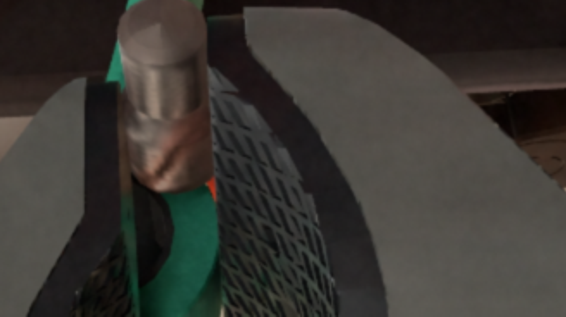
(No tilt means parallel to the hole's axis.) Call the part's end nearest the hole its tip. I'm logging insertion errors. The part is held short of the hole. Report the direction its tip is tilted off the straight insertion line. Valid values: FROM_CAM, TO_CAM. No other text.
TO_CAM
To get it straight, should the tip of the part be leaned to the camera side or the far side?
Lean it 6° to the far side.
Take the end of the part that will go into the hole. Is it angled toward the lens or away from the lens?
Toward the lens
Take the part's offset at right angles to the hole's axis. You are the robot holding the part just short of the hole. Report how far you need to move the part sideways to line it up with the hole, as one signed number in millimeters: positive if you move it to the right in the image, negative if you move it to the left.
-7.7 mm
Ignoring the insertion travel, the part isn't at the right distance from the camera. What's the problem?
It's too far from the camera.
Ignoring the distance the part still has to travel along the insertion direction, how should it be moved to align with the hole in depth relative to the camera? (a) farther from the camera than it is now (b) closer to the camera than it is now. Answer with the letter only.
b
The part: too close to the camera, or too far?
Too far
